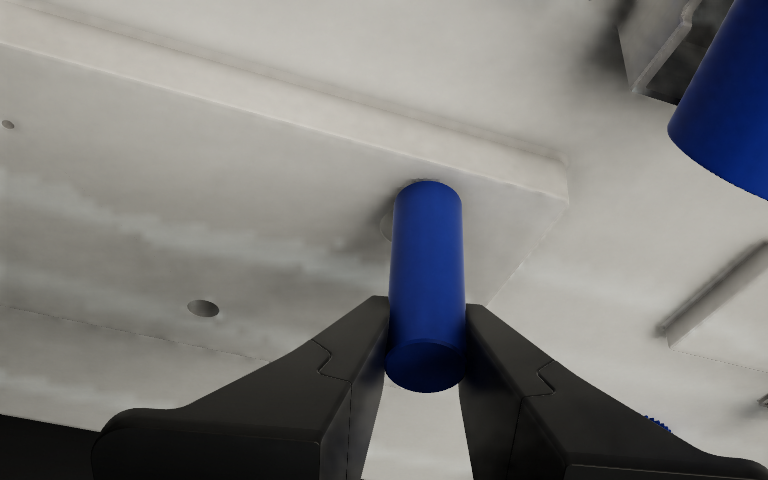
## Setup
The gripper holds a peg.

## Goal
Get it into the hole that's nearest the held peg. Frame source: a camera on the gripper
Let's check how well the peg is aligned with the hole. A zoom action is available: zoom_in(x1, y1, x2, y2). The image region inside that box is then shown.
zoom_in(260, 40, 640, 420)
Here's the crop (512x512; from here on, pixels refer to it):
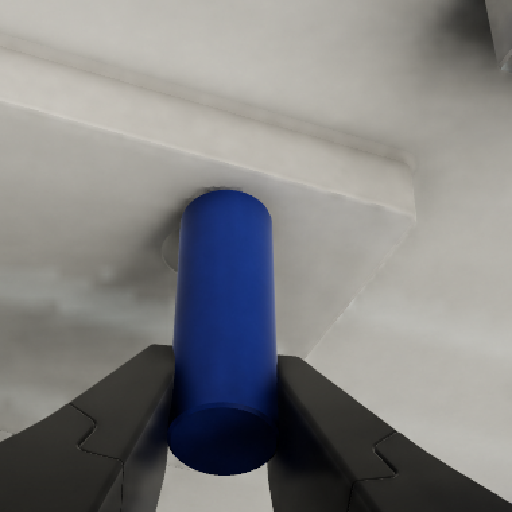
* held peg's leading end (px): [226, 224]
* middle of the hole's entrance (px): [207, 253]
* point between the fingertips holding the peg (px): [230, 369]
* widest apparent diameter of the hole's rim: 91 px
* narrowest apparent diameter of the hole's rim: 57 px
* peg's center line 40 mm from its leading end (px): [224, 395]
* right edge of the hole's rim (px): [253, 254]
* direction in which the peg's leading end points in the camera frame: [0.05, -0.66, 0.75]
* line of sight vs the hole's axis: 51°
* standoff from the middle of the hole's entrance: 2.3 mm
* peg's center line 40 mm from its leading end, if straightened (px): [221, 423]
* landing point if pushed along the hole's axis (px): [226, 214]

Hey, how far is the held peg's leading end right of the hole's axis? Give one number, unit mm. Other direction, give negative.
+3.1

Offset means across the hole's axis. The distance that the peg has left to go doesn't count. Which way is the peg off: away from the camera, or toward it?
toward

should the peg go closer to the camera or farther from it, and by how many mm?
farther from the camera, 10.9 mm

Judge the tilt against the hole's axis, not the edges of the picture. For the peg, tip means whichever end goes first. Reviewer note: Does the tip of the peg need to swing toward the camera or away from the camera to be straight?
The tip needs to swing 10° toward the camera.

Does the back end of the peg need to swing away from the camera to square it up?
Yes

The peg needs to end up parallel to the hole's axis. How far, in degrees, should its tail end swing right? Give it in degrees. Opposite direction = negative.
0

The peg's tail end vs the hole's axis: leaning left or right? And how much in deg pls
0°
